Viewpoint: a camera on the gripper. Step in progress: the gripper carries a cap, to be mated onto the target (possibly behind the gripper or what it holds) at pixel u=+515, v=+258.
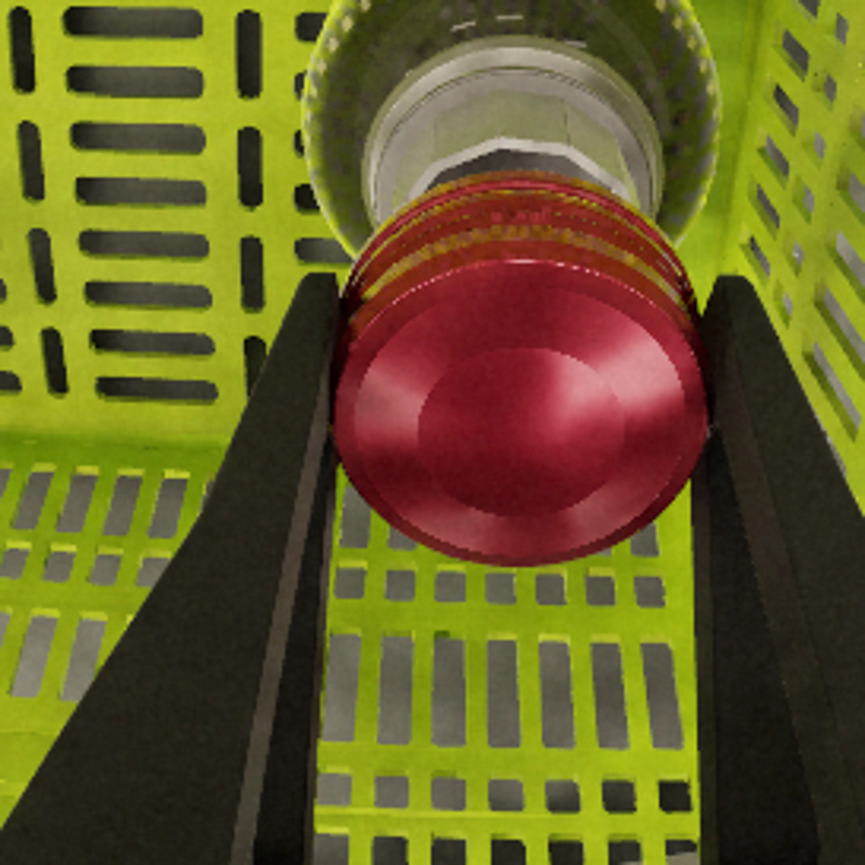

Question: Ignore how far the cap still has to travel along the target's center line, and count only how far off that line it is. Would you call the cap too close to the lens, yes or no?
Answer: Yes
